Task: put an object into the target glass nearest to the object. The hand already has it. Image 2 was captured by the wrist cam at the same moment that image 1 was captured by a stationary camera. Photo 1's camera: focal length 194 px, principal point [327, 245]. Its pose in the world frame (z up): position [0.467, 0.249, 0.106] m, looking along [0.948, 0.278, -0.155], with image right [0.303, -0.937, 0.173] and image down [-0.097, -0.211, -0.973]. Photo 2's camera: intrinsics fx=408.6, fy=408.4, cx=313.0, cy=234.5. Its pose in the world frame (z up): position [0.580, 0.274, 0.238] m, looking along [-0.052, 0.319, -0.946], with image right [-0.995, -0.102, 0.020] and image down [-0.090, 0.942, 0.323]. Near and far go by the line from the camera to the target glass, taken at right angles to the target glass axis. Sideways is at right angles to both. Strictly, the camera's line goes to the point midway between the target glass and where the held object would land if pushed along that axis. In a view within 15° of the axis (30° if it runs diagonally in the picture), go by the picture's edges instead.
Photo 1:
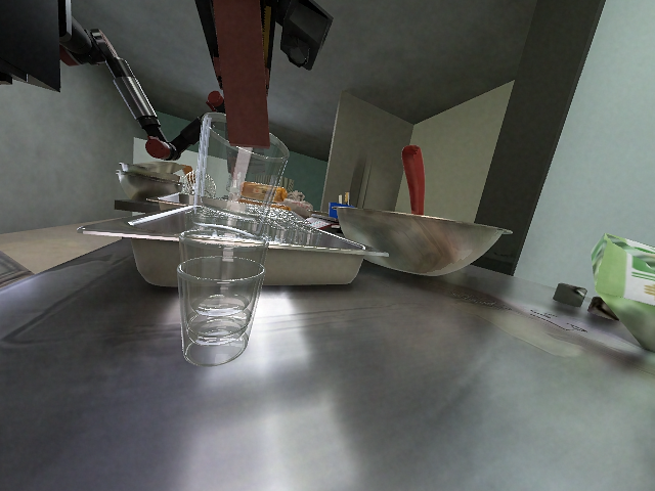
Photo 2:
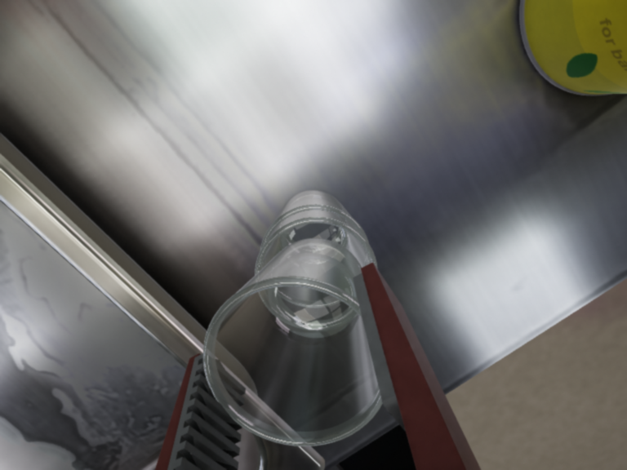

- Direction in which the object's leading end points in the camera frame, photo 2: [0.11, -0.28, 0.95]
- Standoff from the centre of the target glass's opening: 4.3 mm
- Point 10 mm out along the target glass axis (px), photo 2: [317, 288]
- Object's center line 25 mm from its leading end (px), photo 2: [309, 311]
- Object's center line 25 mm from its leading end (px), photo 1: [236, 193]
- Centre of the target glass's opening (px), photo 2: [316, 277]
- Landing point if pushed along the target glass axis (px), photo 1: [227, 237]
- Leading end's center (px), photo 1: [228, 230]
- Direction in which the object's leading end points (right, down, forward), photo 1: [-0.24, 0.97, 0.04]
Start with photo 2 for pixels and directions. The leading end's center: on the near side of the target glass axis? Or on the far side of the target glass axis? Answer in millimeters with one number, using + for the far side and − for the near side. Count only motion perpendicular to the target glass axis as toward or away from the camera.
+0.7
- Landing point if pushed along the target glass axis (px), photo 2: [316, 279]
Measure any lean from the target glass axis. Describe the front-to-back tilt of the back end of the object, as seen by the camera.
Leaning toward the camera
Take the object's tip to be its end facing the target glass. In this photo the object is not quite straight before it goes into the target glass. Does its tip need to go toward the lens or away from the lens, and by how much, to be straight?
Toward the lens, 3°
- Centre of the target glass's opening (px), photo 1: [228, 237]
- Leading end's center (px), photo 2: [316, 283]
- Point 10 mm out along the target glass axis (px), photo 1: [229, 222]
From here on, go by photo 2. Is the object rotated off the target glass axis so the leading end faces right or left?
Right
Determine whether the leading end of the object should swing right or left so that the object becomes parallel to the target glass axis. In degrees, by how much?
7° left
